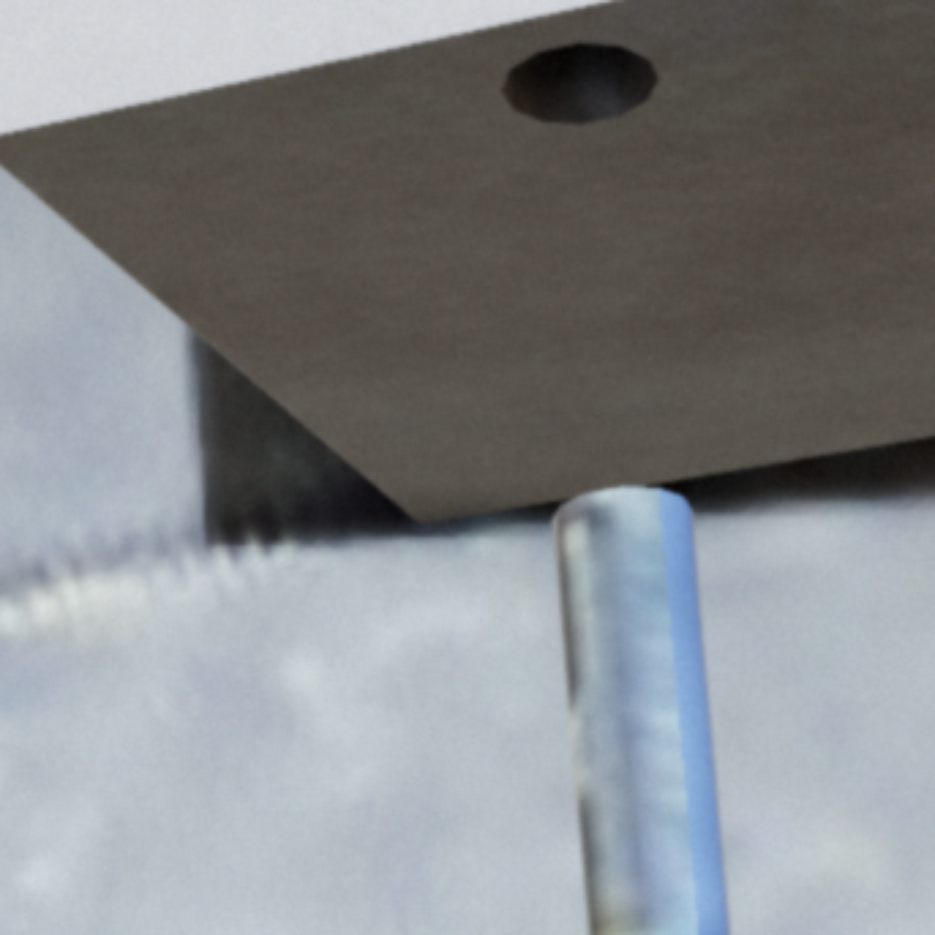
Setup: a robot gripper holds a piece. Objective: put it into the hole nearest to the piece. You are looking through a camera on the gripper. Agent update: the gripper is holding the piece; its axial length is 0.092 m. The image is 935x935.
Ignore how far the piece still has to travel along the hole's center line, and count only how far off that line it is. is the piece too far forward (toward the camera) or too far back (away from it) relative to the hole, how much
too far back, 1.8 mm
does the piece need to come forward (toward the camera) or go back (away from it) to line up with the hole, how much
forward, 1.8 mm
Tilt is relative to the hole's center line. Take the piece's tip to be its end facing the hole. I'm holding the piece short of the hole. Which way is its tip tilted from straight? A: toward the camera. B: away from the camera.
B
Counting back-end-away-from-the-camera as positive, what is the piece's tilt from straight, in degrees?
-3.8 degrees
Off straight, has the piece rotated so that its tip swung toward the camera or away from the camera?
Away from the camera
